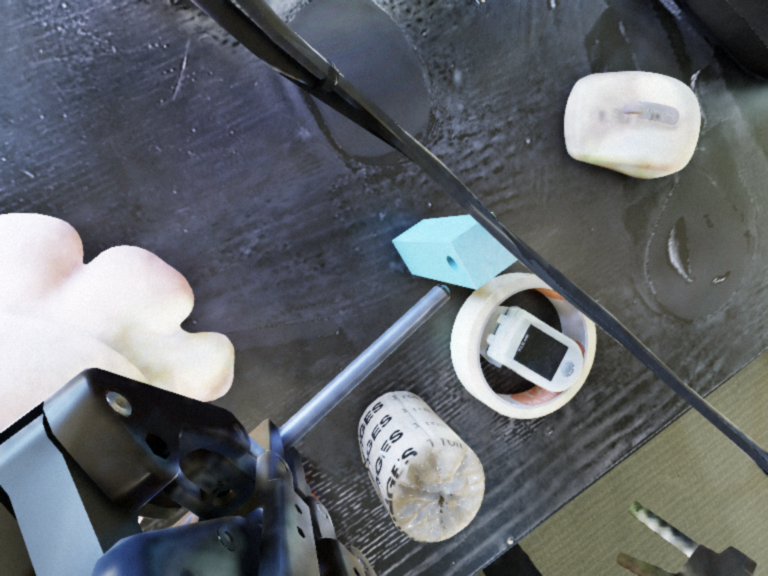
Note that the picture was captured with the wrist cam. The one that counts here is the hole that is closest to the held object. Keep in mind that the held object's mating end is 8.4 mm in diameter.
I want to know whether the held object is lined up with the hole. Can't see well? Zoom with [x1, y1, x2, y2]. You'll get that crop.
[360, 220, 490, 350]
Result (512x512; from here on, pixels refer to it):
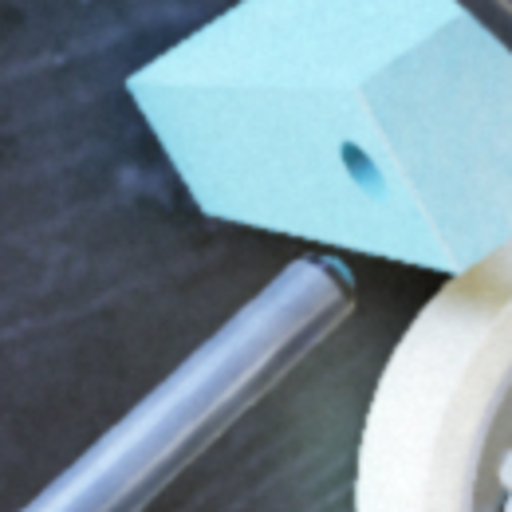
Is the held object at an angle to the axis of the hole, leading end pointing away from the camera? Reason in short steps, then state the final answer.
If it were straight, the held object would be seen about 73° from end-on
It's seen about 67° from end-on
Its tail end leans 73 - 67 = 6° towards the camera, so its leading end points away from the camera
Answer: yes
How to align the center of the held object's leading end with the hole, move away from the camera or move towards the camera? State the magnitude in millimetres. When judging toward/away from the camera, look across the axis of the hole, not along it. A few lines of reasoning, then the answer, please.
Leading end at (342, 267), hole at (365, 173)
Gap along the axis ≈ 9.9 mm
Pushed straight in, it lands at (409, 219)
Its miss has a component of 9.1 px towards the camera
Scale that way ≈ 2.87 px/mm
Offset = 9.1 / 2.87 = 3.2 mm
Answer: 3.2 mm away
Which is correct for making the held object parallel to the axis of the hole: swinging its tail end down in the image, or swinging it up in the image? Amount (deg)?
7° up
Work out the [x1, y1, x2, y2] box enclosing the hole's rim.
[340, 140, 390, 206]
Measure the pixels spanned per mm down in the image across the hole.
8.5
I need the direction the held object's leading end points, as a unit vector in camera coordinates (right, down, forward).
[0.72, -0.63, 0.29]
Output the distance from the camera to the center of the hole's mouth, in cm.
20.2 cm
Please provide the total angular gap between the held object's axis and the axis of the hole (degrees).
9
